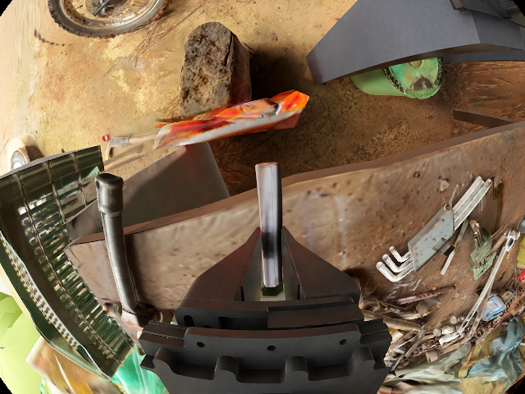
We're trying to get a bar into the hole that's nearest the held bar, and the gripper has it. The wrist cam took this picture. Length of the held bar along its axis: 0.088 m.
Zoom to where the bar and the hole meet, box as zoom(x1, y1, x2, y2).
zoom(230, 210, 330, 310)
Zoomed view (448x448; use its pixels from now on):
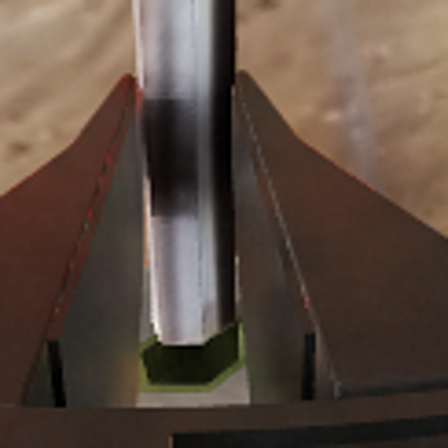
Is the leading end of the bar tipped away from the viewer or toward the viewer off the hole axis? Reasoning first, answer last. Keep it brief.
Leading end at (194, 326)
50 mm back along its center line: (183, 63)
If it were straight, that would be at (185, 72)
The difference has a component of 10.1 px away from the viewer
At about 3.72 px/mm, that's 10.1 / 3.72 = 2.7 mm
Its tail end leans asin(2.7 / 50) = 3° that way, so its leading end points toward the viewer
So: Toward
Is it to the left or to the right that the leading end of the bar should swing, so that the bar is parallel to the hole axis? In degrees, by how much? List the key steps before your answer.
Leading end at (194, 326)
50 mm back along its center line: (183, 63)
If it were straight, that would be at (185, 72)
The difference has a component of 2.0 px to the left
At about 7.22 px/mm, that's 2.0 / 7.22 = 0.3 mm
Its tail end leans asin(0.3 / 50) = 0° that way
So: 0 degrees
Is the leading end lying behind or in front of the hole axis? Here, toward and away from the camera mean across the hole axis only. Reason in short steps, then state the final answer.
Leading end at (194, 326), hole at (194, 352)
Gap along the axis ≈ 2.8 mm
Pushed straight in, it lands at (195, 337)
Its miss has a component of 14.7 px away from the viewer
Scale that way ≈ 4.31 px/mm
Offset = 14.7 / 4.31 = 3.4 mm
So: Behind
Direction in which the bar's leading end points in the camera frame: [0.06, 0.93, 0.35]
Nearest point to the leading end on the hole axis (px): (194, 341)
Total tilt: 3 degrees
